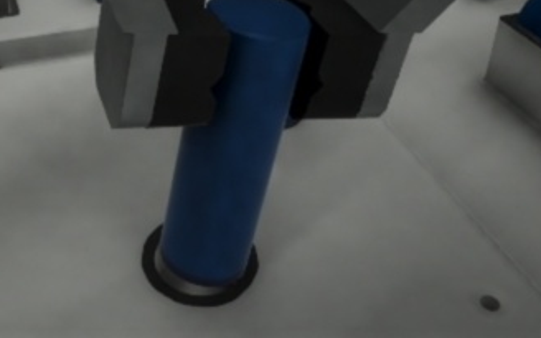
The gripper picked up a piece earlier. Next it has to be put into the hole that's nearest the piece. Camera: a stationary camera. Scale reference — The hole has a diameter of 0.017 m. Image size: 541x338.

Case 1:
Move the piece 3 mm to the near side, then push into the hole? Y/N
No. That move goes the wrong way. Tilt the piece's top 9 degrees left and 3 degrees to the near side, pivoting on its bottom. Shift the piece 3 mm to the far side. Then push it straight in.
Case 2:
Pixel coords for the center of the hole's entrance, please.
(200, 258)
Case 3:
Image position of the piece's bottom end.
(202, 254)
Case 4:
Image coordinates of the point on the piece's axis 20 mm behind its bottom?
(222, 166)
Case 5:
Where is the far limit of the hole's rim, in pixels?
(200, 224)
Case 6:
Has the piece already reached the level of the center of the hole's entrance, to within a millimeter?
No
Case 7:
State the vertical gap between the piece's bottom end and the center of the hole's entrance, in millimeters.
4 mm
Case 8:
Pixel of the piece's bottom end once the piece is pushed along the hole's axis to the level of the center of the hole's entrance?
(202, 271)
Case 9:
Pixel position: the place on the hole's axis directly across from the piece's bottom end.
(200, 241)
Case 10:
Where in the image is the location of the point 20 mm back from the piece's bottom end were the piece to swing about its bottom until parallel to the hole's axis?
(204, 169)
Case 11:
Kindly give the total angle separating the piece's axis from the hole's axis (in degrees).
9 degrees
